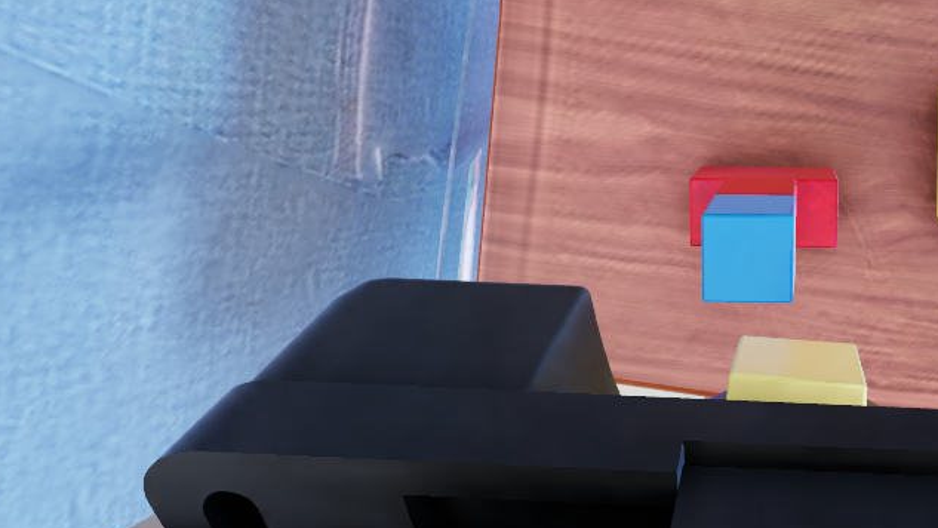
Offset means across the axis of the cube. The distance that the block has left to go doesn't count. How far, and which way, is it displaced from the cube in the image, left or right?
17 mm right
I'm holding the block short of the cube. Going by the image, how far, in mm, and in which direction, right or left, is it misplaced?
17 mm, right
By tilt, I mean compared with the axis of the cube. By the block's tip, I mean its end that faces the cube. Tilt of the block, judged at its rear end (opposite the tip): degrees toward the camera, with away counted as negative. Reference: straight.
9°
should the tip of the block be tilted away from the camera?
no
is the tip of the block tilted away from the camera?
yes
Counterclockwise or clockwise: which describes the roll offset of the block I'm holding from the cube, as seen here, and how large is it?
Clockwise, 3°.
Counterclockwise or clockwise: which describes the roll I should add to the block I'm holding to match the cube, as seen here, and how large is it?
Counterclockwise, 3°.
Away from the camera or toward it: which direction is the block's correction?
Toward the camera.
